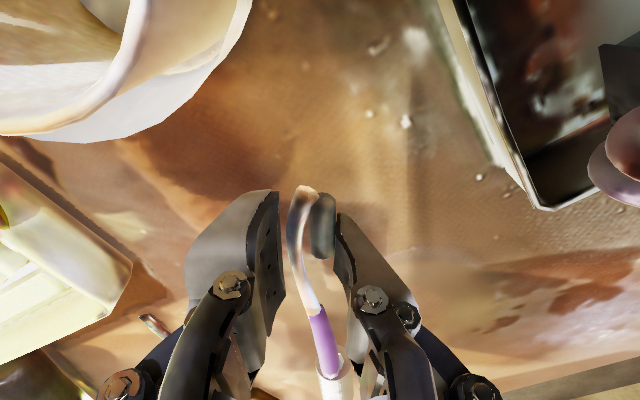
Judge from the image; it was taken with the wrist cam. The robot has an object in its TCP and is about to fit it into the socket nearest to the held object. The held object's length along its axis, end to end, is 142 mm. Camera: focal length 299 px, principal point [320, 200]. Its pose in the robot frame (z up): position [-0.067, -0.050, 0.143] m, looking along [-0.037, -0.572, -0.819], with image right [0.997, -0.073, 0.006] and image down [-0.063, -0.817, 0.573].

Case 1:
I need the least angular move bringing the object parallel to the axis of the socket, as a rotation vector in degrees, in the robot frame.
[1, 0, 0]
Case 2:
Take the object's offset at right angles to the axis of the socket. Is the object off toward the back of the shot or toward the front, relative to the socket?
Toward the front
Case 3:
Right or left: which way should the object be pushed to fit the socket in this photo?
It should be pushed to the right.
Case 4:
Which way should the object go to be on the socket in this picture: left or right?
right
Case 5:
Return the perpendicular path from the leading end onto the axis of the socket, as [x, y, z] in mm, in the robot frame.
[2.0, 0.1, -5.1]
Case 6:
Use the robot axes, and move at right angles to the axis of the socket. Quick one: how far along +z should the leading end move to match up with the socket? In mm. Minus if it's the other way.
-5.1
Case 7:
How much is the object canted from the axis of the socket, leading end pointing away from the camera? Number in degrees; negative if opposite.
-1
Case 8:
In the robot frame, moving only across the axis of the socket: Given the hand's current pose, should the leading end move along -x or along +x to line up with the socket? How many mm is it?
+x, 2.0 mm
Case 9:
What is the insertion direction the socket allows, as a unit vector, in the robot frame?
[0.03, -1.00, 0.00]
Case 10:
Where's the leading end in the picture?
[330, 368]
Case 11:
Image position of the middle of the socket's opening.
[333, 361]
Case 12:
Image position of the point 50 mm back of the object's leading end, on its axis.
[323, 324]
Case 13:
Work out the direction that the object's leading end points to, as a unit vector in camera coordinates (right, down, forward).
[0.10, 0.82, 0.56]
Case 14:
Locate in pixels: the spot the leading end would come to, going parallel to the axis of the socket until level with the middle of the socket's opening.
[330, 369]
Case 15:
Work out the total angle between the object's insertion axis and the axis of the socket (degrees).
1°
